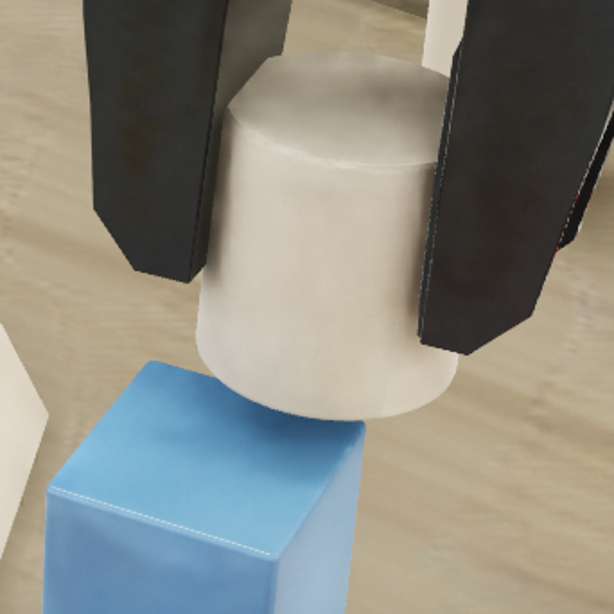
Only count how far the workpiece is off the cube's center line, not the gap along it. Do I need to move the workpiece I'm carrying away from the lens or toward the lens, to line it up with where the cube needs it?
I need to move it toward the lens.
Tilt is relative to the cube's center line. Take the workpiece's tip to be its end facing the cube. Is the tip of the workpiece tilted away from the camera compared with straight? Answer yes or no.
no
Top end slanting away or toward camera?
away
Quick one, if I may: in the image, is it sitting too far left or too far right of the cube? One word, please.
right
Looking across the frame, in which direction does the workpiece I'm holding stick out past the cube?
To the right.
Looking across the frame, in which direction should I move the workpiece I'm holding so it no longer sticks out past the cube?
To the left.
